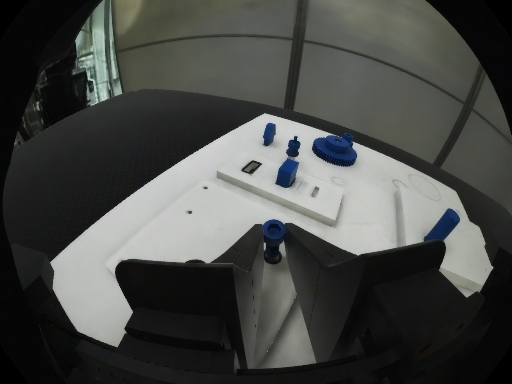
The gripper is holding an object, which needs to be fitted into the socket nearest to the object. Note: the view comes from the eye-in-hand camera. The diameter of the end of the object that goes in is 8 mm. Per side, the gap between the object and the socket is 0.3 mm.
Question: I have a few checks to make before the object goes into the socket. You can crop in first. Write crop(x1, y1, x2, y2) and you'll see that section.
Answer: crop(230, 190, 330, 290)
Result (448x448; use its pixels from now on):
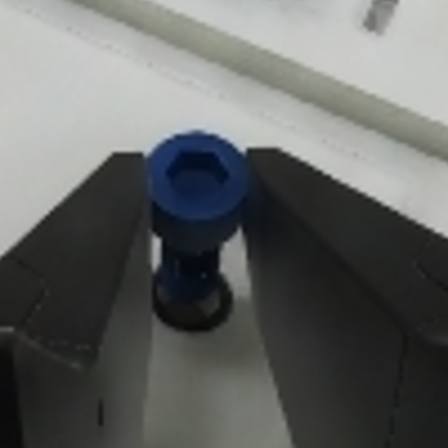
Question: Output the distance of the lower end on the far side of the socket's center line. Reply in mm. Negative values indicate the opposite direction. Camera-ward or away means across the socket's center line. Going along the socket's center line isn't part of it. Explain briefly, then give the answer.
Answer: Lower end at [188, 279], socket at [189, 294]
Gap along the axis ≈ 1.4 mm
Pushed straight in, it lands at [186, 285]
Its miss has a component of 8.3 px away from the camera
Scale that way ≈ 5.81 px/mm
Offset = 8.3 / 5.81 = 1.4 mm
=> +1.4
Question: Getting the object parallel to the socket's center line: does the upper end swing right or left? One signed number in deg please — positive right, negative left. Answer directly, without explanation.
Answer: +5
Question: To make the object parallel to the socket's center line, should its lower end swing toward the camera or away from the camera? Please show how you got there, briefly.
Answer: If it were straight, the object would be seen about 34° from end-on
It's seen about 26° from end-on
Its upper end leans 34 - 26 = 8° toward the camera, so its lower end points away from the camera
=> toward
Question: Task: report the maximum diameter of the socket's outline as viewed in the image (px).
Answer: 63 px
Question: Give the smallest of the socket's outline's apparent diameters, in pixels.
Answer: 51 px
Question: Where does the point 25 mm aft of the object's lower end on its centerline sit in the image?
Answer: [196, 186]
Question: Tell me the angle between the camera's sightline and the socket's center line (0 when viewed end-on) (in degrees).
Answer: 33°
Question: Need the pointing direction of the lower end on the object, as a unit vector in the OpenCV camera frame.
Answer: [0.03, 0.68, 0.73]
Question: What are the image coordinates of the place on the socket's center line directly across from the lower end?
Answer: [191, 289]
